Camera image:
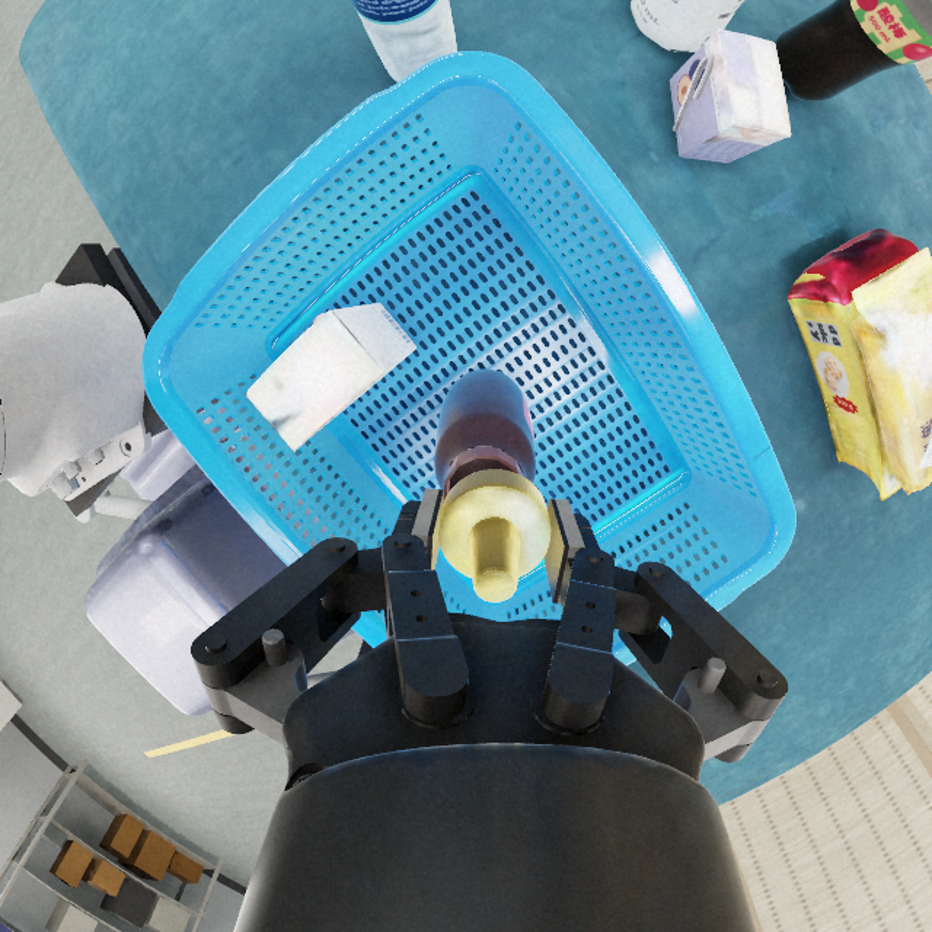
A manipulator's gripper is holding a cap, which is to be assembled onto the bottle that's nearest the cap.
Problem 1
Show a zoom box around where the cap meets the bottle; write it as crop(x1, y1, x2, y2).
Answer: crop(320, 360, 570, 610)
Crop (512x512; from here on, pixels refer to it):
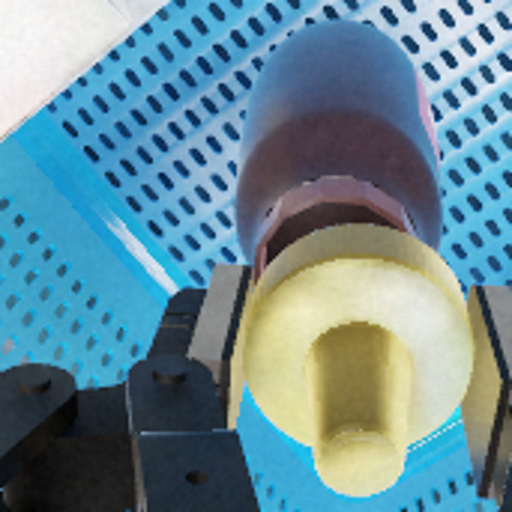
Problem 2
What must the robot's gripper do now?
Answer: Shift the cap 4 mm left and 1 mm closer to the camera. Then push it straight on.
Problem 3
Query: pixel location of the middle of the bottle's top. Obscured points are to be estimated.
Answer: (336, 274)
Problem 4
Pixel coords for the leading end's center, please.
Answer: (357, 323)
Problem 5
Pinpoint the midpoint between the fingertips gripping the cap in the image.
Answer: (358, 335)
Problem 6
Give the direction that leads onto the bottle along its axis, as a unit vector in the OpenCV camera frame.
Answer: [0.05, -0.36, 0.93]
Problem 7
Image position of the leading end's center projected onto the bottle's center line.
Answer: (335, 316)
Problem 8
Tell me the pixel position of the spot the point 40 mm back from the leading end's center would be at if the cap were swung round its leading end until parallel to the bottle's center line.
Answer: (359, 446)
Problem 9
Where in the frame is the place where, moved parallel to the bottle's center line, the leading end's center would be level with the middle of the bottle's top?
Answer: (357, 280)
